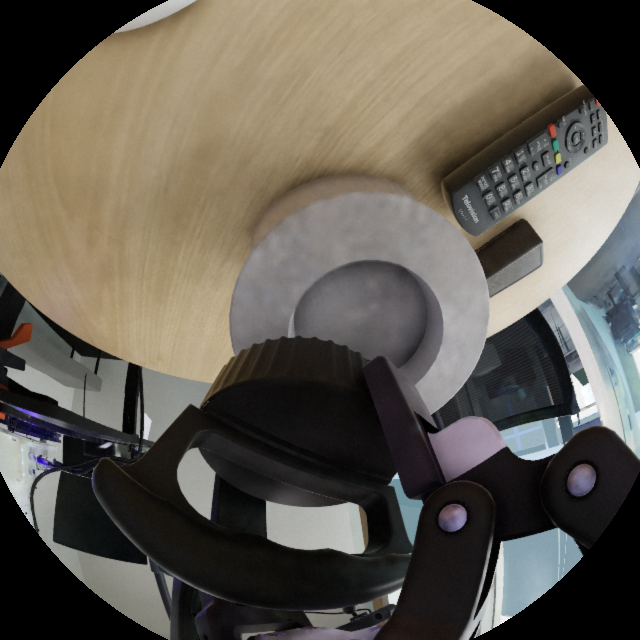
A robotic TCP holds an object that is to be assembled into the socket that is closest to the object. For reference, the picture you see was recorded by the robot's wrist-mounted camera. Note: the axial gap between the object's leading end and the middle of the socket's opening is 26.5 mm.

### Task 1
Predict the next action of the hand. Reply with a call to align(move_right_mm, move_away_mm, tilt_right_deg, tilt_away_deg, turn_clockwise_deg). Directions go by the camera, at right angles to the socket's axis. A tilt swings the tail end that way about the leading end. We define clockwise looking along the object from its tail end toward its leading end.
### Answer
align(28.5, -16.3, 0, 0, 0)
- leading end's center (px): (302, 417)
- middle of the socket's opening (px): (369, 342)
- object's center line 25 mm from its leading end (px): (296, 473)
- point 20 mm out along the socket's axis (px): (377, 366)
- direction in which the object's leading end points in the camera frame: [0.02, -0.37, 0.93]
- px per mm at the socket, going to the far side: 2.1
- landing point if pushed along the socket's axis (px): (307, 378)
